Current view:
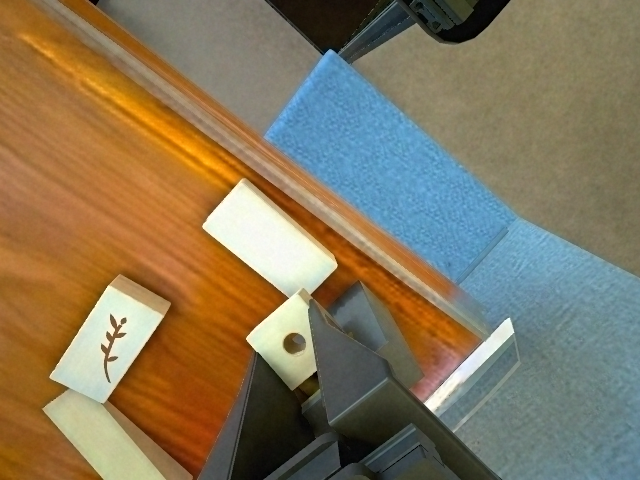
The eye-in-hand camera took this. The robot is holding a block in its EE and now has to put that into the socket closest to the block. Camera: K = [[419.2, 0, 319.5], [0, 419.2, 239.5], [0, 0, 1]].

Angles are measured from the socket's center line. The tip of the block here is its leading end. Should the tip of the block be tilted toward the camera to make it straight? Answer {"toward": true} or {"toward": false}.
{"toward": false}

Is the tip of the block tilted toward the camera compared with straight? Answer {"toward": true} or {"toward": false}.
{"toward": true}

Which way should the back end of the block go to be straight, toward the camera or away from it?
Toward the camera, by 16°.

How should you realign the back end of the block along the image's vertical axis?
Tilt it down

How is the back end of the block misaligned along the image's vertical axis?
Tilted up

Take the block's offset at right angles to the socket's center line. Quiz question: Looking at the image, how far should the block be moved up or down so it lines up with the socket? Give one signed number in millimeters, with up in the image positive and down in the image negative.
-2.6 mm

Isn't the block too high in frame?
Yes

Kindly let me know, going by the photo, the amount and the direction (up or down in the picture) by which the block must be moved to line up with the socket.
Down, 2.6 mm
